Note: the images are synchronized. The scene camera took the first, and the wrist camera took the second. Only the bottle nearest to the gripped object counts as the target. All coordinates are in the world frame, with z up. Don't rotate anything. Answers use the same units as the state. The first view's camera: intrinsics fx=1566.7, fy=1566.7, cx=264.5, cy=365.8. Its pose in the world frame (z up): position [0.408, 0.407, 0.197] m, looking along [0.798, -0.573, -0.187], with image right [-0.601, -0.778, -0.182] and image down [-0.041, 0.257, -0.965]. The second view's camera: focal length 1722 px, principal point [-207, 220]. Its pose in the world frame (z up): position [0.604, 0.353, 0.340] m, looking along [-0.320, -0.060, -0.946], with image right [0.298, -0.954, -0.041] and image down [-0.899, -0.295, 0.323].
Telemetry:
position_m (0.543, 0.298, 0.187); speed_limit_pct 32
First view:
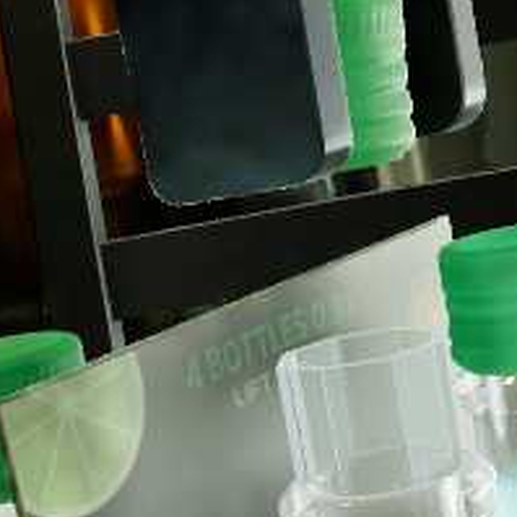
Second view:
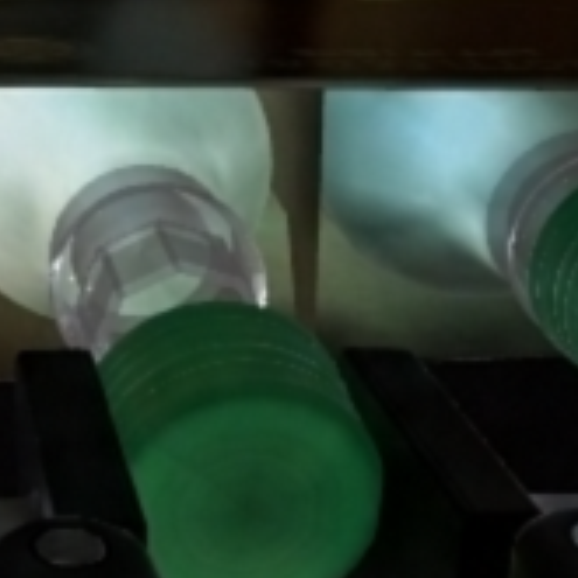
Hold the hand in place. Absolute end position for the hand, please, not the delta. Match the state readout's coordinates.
(0.543, 0.298, 0.187)
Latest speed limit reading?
32%
